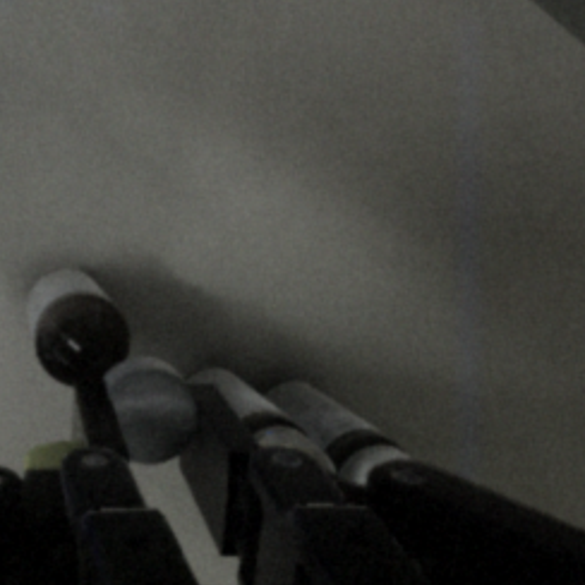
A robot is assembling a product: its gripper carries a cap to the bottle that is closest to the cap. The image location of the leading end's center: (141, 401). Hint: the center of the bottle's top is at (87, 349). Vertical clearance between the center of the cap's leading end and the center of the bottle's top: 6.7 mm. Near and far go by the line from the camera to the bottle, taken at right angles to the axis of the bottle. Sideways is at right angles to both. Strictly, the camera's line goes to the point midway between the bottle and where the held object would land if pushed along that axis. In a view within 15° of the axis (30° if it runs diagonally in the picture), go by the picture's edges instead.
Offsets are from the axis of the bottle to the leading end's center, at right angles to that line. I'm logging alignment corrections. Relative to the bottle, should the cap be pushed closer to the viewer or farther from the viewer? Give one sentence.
It should be pushed closer to the viewer.

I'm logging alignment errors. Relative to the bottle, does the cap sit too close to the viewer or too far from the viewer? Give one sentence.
It sits too far from the viewer.

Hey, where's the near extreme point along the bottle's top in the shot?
(70, 321)

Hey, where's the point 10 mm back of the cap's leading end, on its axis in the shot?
(149, 414)

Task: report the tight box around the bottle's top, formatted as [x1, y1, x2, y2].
[53, 316, 121, 382]

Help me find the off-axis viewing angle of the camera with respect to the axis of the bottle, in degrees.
14

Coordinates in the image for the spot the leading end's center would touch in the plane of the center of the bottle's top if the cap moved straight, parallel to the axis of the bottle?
(136, 393)

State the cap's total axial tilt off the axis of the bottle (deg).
1
